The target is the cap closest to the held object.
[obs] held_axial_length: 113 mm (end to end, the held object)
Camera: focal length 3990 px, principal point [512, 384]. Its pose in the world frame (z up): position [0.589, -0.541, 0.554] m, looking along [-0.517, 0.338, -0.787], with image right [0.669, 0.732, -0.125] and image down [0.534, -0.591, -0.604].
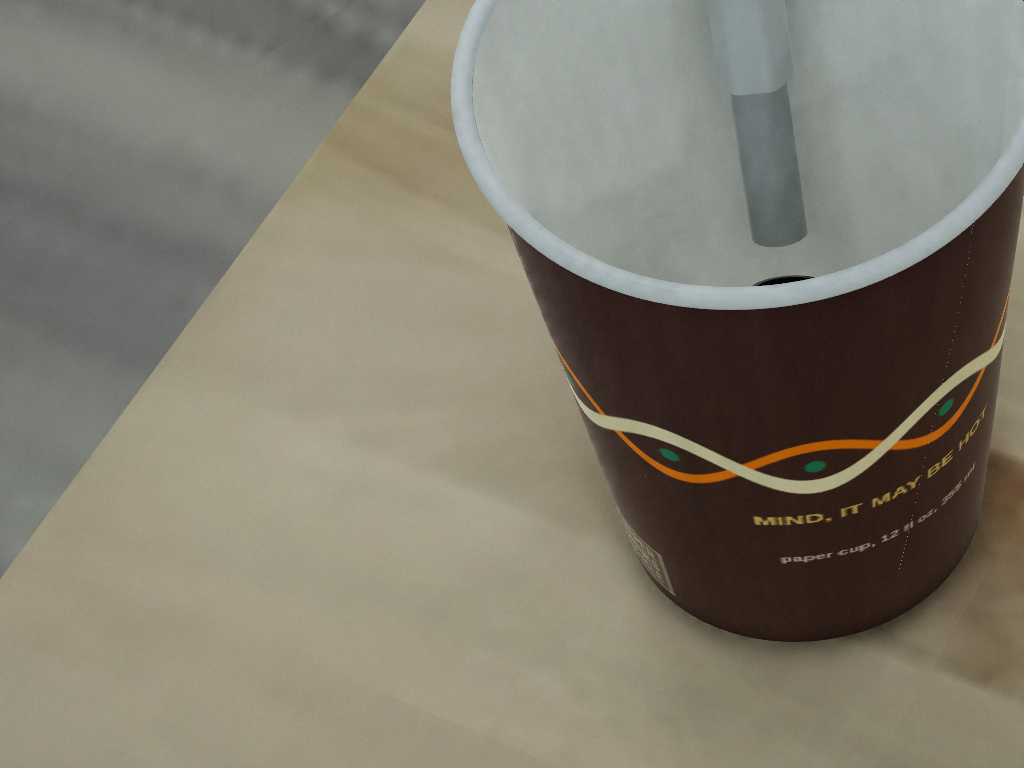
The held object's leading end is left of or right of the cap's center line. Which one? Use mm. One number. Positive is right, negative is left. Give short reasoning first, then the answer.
Leading end at [779, 233], cap at [787, 287]
Gap along the axis ≈ 8.4 mm
Pushed straight in, it lands at [783, 284]
Its miss has a component of 3.3 px left
Scale that way ≈ 6.43 px/mm
Offset = 3.3 / 6.43 = 0.5 mm
Answer: -0.5
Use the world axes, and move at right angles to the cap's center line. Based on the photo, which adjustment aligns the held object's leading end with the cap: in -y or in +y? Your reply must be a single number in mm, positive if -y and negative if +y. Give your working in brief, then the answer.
Move right ≈ 0.5 mm, along [0.66, 0.75, -0.02]
Move away from the camera ≈ -2.0 mm, along [-0.64, 0.55, -0.53]
y: 0.5 × 0.75 + -2.0 × 0.55 = -0.7 mm
Answer: 0.7
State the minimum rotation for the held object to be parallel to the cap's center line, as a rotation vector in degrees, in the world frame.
[-9, -5, -2]
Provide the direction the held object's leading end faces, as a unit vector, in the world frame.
[0.31, -0.22, -0.92]
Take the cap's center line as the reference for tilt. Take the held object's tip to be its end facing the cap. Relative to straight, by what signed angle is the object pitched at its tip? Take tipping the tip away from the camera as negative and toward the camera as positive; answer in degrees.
-10°
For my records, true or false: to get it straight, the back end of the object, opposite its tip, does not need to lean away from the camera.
False
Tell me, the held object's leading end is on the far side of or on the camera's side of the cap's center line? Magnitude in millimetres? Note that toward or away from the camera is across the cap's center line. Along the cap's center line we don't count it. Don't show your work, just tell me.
far side, 2.0 mm
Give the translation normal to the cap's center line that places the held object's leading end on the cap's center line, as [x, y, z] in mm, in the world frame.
[1.6, -0.7, 1.1]
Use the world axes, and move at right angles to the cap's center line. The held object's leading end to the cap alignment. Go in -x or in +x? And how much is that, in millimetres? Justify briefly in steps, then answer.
Move right ≈ 0.5 mm, along [0.66, 0.75, -0.02]
Move away from the camera ≈ -2.0 mm, along [-0.64, 0.55, -0.53]
x: 0.5 × 0.66 + -2.0 × -0.64 = 1.6 mm
Answer: +x, 1.6 mm
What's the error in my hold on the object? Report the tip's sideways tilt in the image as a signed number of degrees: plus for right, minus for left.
3°
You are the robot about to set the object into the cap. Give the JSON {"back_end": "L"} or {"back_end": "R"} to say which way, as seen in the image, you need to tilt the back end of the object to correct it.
{"back_end": "R"}
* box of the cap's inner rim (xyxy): [754, 277, 820, 299]
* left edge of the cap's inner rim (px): [754, 290]
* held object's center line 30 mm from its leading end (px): [754, 60]
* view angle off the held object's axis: 62 degrees
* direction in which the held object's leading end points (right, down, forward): [0.16, 0.86, 0.49]
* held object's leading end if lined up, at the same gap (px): [783, 237]
